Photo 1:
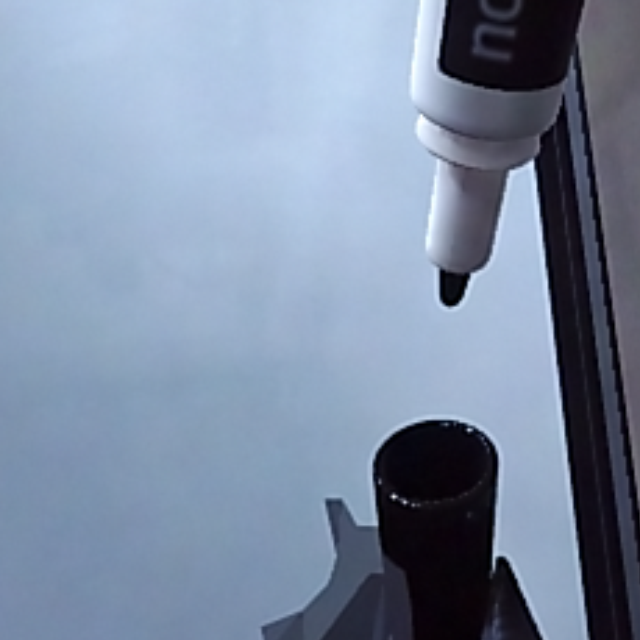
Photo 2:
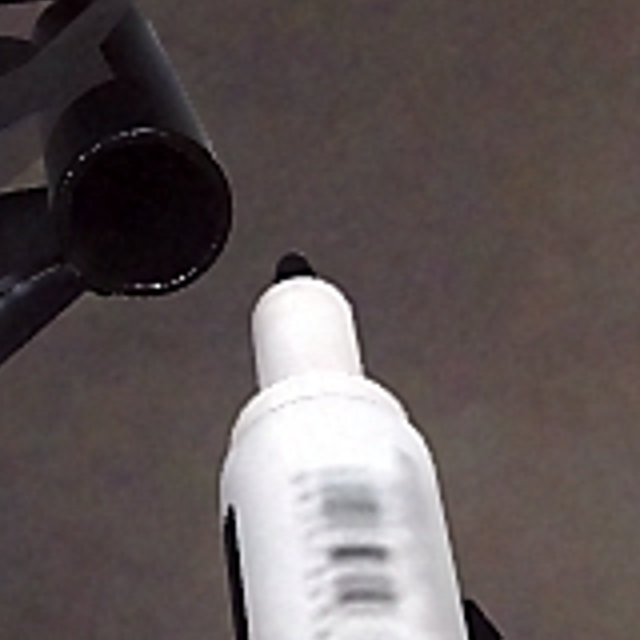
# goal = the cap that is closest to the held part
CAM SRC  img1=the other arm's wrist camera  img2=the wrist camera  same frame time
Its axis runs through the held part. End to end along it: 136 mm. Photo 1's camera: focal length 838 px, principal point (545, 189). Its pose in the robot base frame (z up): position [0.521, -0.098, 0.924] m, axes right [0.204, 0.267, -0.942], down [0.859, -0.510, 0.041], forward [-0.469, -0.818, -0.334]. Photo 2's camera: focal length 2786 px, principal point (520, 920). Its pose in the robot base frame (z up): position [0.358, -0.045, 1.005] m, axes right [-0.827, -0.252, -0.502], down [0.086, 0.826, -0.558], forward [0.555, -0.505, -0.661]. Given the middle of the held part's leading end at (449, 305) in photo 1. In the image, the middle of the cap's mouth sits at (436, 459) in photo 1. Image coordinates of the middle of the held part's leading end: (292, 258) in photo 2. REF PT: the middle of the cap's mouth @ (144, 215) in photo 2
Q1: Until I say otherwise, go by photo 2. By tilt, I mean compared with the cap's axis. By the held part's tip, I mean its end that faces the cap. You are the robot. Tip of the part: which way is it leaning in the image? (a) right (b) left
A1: a
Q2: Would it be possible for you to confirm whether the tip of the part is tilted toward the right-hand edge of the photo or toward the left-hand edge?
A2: It is tilted toward the right-hand edge.
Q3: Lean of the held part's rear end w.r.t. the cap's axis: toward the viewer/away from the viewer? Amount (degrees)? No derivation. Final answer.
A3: Away, 8°
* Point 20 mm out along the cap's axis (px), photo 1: (435, 311)
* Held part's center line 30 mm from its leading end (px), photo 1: (489, 73)
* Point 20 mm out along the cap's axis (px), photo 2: (180, 324)
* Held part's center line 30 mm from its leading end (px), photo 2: (331, 510)
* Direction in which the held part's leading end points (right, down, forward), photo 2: [-0.14, -0.73, 0.67]
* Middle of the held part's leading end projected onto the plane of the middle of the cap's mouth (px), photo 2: (260, 183)
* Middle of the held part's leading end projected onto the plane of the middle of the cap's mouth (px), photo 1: (449, 404)
